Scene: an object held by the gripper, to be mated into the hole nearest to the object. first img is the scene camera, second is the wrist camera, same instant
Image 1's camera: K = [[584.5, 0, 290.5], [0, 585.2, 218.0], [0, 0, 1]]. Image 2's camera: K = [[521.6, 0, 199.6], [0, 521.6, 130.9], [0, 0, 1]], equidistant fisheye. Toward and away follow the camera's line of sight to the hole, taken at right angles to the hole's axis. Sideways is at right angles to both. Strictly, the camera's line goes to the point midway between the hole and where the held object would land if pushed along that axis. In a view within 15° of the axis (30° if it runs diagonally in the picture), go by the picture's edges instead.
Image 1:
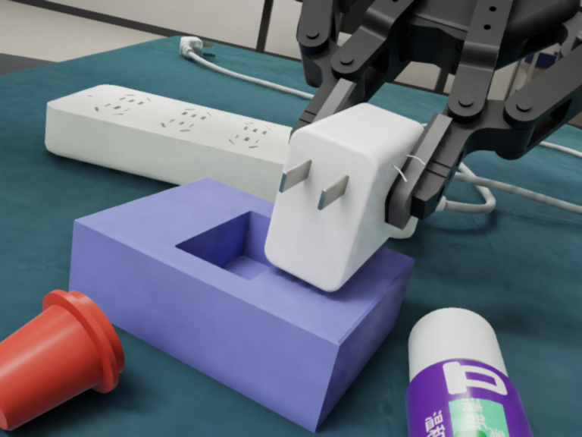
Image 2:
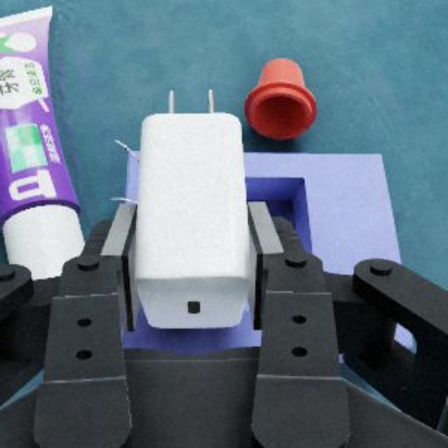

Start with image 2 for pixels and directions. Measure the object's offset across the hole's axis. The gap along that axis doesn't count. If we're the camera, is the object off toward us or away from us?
toward us
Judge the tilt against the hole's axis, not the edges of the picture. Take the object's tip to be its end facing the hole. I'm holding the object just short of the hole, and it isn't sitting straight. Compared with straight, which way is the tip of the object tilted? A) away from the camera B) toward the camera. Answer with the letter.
B
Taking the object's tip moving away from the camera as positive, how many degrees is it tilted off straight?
-3°
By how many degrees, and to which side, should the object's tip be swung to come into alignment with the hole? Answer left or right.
5 degrees, left
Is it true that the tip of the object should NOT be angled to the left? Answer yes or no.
no
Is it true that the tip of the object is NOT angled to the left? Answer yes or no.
yes
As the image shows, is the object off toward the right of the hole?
No
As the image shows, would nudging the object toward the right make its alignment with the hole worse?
No
